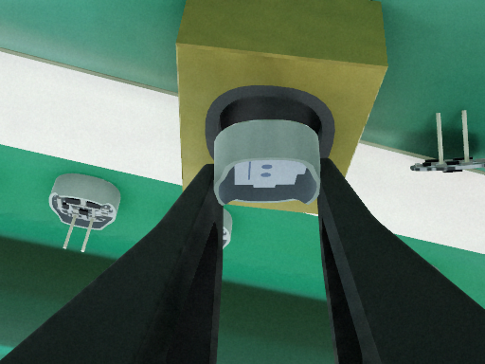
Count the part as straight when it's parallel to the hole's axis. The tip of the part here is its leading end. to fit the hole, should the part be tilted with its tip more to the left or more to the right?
right
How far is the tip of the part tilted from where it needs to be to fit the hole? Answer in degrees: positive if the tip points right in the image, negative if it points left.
-6°
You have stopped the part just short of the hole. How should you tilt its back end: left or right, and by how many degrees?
Left, 6°
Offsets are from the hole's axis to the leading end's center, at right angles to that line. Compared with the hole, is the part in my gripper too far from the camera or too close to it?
It's too close to the camera.
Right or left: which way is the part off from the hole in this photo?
It's off to the left.
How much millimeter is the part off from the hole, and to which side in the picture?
0.6 mm to the left
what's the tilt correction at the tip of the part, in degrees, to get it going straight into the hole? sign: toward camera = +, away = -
-14°
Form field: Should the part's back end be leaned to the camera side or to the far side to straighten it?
The back end should be leaned 14° to the camera side.
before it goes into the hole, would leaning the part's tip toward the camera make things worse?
yes
